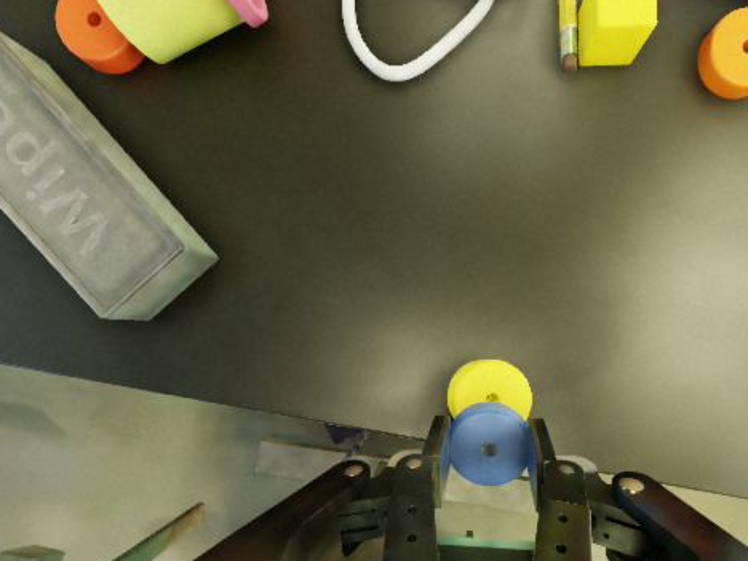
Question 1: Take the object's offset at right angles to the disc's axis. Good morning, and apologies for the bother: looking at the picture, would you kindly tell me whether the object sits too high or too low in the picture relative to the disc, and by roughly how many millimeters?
Too low, by 16.2 mm

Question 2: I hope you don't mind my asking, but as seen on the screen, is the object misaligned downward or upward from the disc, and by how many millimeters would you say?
Downward, 16.2 mm

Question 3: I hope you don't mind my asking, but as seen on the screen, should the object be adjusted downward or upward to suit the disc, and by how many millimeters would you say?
Upward, 16.2 mm

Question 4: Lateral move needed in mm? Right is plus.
2.2 mm

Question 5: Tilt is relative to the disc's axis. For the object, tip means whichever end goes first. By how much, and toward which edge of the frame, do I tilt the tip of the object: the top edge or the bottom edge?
12° toward the bottom edge

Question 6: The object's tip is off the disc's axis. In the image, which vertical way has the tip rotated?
Up

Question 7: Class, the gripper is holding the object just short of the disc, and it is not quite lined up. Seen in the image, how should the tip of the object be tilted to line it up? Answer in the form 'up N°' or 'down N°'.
down 12°
